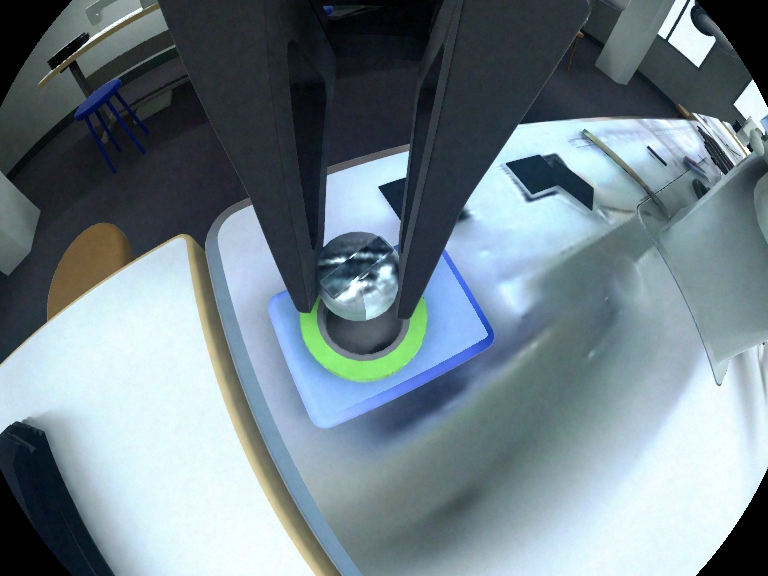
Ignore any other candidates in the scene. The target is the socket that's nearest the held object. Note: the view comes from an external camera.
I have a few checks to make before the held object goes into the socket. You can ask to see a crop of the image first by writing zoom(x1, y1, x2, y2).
zoom(250, 170, 480, 400)
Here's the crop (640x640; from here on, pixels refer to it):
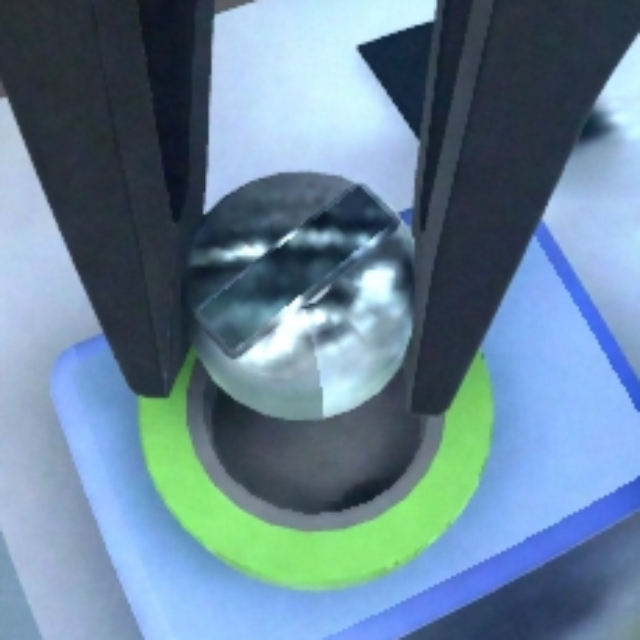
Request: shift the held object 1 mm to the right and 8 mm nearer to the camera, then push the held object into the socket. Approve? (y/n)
No. Tilt the held object's rear end 3° further from the camera, pivoting on its leading end. Then make that move, and guide it straight in.
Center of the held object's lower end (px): (302, 312)
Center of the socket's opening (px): (315, 401)
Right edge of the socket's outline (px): (429, 397)
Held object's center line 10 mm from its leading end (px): (299, 274)
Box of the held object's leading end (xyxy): [192, 212, 415, 422]
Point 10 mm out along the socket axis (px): (315, 369)
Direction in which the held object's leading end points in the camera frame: [-0.05, 0.32, 0.94]
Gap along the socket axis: 5 mm
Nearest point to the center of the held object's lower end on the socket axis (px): (315, 387)
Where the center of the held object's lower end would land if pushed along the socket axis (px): (303, 329)
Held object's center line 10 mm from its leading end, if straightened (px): (301, 269)
